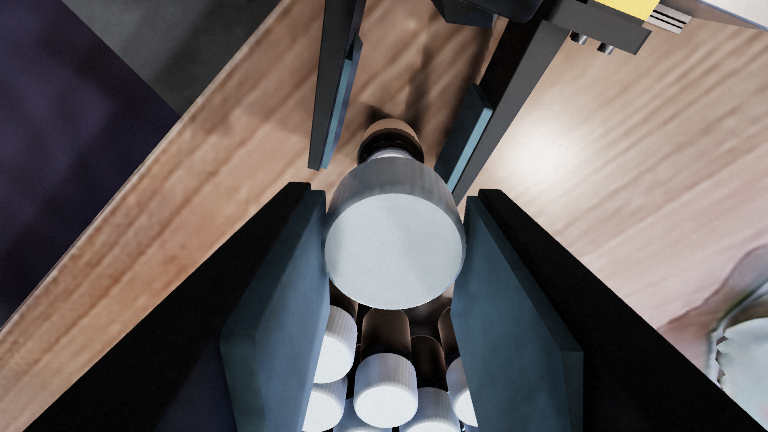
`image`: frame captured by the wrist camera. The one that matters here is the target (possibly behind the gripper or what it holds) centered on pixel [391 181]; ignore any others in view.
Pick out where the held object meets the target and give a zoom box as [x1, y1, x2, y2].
[300, 110, 490, 300]
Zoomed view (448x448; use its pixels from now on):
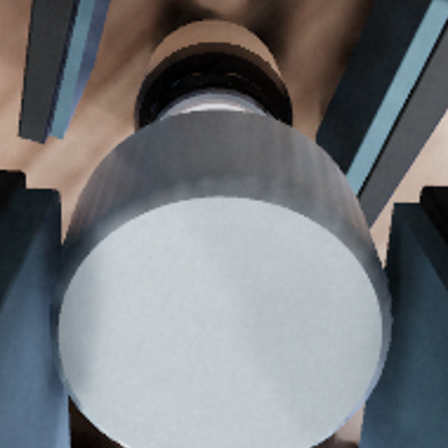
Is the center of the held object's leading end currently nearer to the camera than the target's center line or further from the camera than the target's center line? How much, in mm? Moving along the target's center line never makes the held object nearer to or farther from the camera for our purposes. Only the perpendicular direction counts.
Nearer, 2 mm
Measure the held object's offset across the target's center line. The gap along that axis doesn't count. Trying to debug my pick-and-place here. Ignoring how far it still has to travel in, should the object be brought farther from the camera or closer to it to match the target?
Farther
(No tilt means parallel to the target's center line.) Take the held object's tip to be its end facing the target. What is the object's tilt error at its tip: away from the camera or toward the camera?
The tip is off by 4° toward the camera.
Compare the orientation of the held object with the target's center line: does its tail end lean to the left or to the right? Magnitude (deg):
0°
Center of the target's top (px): (214, 167)
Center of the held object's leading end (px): (216, 249)
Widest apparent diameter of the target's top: 131 px
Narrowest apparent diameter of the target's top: 124 px
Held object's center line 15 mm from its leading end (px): (219, 338)
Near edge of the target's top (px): (212, 102)
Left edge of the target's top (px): (149, 170)
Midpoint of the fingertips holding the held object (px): (215, 346)
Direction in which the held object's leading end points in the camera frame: [0.01, -0.46, 0.89]
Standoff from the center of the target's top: 31 mm
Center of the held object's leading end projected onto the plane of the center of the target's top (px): (213, 152)
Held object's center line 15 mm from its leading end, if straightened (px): (219, 327)
